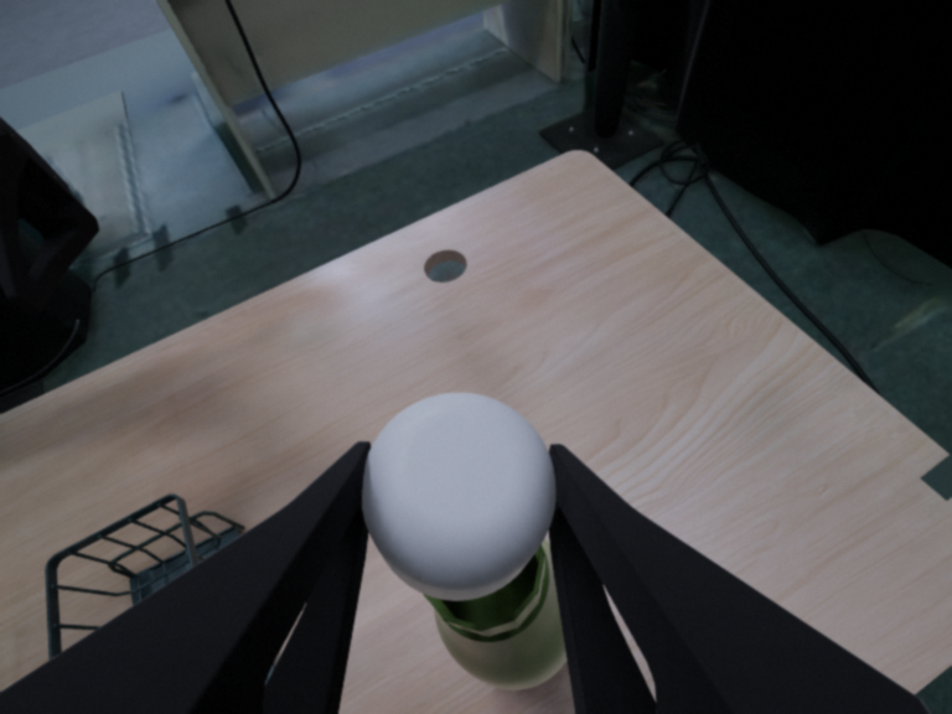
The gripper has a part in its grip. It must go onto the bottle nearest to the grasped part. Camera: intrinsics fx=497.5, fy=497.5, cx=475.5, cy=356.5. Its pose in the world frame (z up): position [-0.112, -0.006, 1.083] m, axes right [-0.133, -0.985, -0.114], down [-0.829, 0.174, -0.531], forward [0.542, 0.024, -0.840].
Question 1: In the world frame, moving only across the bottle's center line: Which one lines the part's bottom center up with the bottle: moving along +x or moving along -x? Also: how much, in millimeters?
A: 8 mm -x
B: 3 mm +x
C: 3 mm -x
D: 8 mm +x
A
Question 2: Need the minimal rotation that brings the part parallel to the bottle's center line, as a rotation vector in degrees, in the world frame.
[-10, 2, 0]
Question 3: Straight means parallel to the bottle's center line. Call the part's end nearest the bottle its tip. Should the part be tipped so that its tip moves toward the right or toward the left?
Its tip should move toward the right.
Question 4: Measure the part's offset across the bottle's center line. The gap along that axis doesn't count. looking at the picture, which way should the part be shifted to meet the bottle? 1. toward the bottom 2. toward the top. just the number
1
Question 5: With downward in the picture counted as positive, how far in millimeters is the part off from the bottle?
-7 mm
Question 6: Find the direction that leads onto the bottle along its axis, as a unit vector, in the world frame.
[0.00, 0.00, -1.00]
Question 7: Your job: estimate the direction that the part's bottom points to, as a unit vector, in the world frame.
[0.03, 0.17, -0.99]
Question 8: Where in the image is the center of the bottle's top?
(479, 557)
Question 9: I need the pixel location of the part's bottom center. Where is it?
(458, 507)
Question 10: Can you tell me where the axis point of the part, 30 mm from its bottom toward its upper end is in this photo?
(461, 467)
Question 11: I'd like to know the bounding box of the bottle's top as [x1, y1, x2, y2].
[416, 493, 543, 630]
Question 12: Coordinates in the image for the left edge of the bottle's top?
(416, 559)
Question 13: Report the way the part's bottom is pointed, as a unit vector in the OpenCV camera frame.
[-0.06, 0.52, 0.85]
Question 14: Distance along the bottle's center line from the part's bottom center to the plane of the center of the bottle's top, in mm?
Can't tell exactly when looking along the axis: probably 18 to 35 mm. A look from the side would settle it.
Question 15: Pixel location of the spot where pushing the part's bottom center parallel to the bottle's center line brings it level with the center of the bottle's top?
(470, 531)
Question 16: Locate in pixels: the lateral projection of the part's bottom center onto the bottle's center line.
(467, 536)
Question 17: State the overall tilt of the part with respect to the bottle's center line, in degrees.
10°
